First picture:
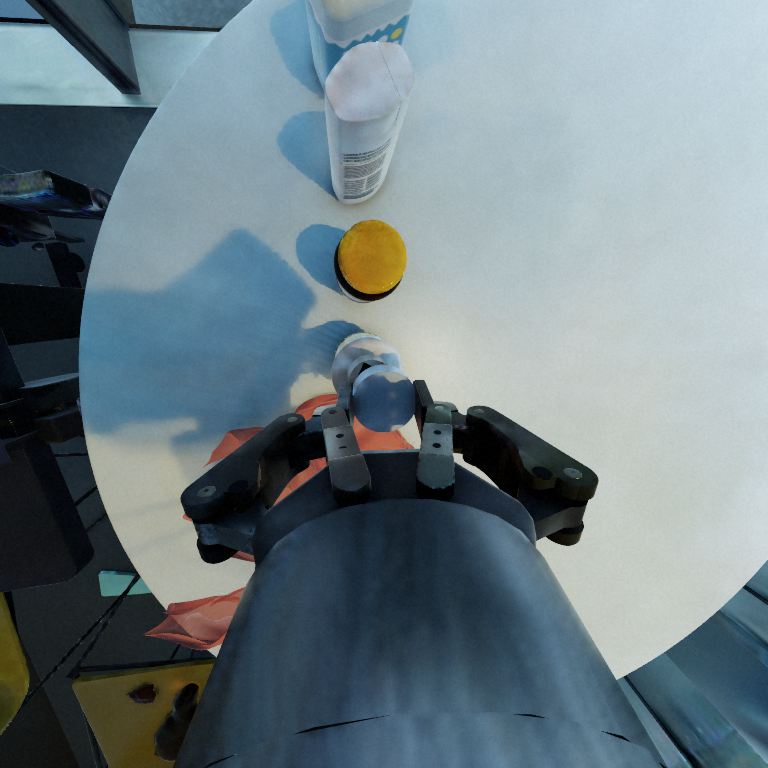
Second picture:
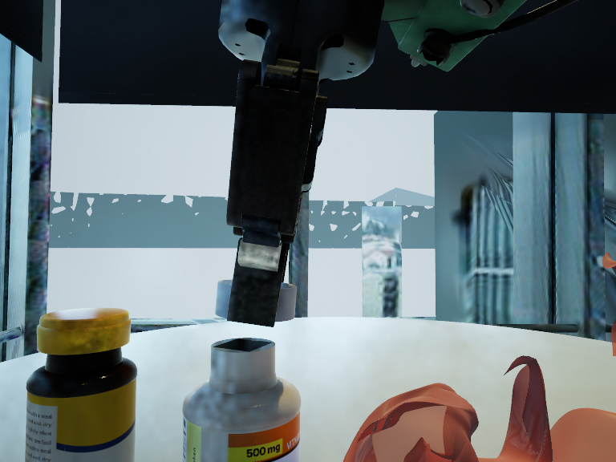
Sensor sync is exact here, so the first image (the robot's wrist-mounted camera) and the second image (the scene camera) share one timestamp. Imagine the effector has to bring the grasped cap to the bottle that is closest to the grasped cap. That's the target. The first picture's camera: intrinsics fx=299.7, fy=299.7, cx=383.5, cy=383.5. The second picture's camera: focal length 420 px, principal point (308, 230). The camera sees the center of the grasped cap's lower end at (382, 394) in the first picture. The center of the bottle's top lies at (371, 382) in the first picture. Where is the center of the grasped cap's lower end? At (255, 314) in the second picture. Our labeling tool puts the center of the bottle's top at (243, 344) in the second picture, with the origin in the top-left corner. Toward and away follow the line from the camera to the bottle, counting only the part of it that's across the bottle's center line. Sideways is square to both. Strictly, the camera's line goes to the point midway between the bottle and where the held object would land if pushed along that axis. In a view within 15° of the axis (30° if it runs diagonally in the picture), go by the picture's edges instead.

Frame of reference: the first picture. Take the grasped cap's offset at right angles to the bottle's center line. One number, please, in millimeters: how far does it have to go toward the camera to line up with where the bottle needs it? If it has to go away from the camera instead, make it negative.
+6.6 mm

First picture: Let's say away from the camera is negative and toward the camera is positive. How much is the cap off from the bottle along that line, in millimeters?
-6.6 mm

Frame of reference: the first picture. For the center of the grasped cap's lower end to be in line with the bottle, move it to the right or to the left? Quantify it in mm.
3.1 mm left

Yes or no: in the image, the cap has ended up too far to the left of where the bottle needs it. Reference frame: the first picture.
No

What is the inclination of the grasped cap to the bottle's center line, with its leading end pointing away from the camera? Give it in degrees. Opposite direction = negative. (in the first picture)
-4
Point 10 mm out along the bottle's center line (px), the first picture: (373, 385)
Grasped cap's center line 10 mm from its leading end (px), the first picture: (384, 399)
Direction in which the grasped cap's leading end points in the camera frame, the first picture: [-0.13, -0.30, 0.94]
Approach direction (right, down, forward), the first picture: [-0.13, -0.23, 0.96]
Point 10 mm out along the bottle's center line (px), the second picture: (243, 323)
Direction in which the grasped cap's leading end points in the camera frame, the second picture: [-0.07, 1.00, -0.04]
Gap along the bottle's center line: 13.6 mm
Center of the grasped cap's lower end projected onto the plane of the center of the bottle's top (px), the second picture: (255, 342)
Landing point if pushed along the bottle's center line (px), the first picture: (379, 389)

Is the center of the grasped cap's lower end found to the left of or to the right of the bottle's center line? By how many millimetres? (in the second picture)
5.7 mm right

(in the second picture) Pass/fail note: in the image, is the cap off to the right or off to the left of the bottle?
Off to the right
